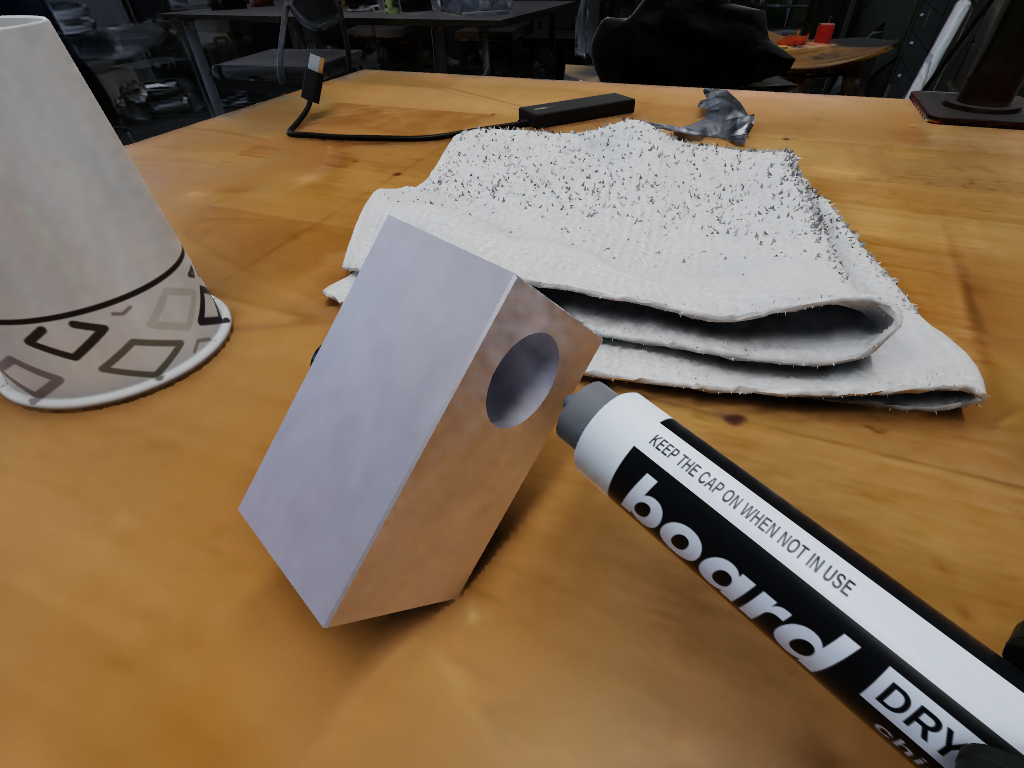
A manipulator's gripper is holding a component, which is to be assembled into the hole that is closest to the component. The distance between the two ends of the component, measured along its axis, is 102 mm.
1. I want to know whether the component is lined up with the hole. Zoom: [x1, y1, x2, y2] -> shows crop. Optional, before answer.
[330, 120, 940, 730]
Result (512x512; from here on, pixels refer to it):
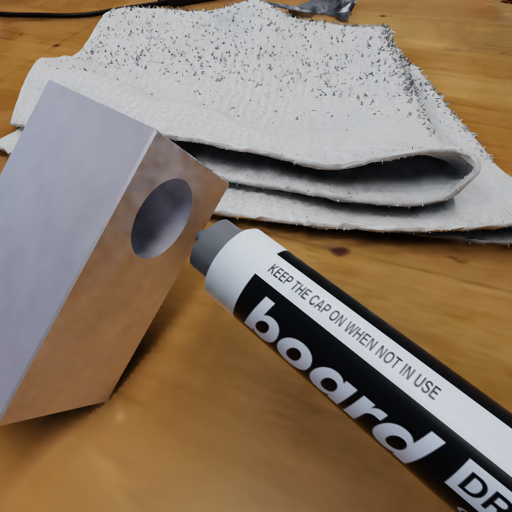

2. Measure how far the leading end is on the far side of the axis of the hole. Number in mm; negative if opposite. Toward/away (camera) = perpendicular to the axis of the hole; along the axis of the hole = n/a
11.9

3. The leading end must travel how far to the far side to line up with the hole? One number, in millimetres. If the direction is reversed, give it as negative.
-11.9
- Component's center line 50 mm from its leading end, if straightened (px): [419, 367]
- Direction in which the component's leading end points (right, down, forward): [-0.65, -0.55, 0.53]

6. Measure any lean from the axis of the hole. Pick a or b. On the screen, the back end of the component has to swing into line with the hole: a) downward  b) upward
b
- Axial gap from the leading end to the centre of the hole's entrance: 2.6 mm
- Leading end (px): [197, 233]
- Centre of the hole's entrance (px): [163, 219]
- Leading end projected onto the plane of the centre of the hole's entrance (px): [189, 228]
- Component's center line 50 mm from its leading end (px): [399, 394]
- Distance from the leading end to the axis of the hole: 12.0 mm
